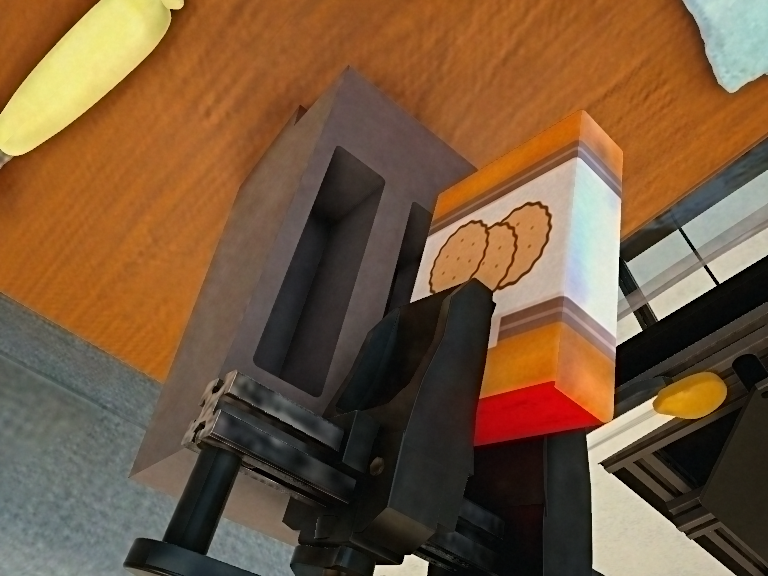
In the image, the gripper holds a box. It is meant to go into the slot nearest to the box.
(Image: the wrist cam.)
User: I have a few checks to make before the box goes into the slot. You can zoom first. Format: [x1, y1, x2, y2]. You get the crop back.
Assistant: [270, 100, 740, 570]
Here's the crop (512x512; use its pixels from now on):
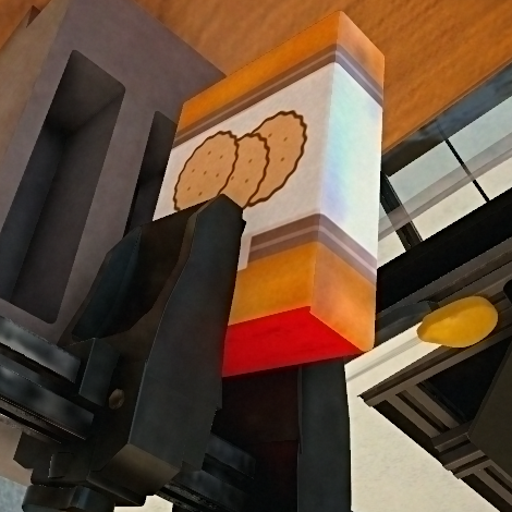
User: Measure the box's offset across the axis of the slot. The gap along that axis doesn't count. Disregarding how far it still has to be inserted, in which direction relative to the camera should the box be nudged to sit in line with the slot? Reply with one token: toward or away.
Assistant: away
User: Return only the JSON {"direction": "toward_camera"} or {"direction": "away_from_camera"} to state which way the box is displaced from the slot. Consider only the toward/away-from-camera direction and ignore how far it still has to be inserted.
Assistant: {"direction": "toward_camera"}
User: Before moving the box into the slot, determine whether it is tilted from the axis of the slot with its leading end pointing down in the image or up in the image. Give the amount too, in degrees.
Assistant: Up, 4°
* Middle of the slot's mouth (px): (156, 230)
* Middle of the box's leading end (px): (178, 230)
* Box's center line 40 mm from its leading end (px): (320, 171)
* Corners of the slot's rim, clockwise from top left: (155, 108), (203, 143), (158, 382), (94, 348)
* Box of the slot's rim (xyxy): [94, 108, 203, 382]
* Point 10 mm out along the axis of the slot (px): (183, 215)
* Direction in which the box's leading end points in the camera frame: [-0.63, 0.31, 0.71]
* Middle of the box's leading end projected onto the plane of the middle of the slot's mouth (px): (156, 241)
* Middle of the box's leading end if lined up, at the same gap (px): (178, 218)
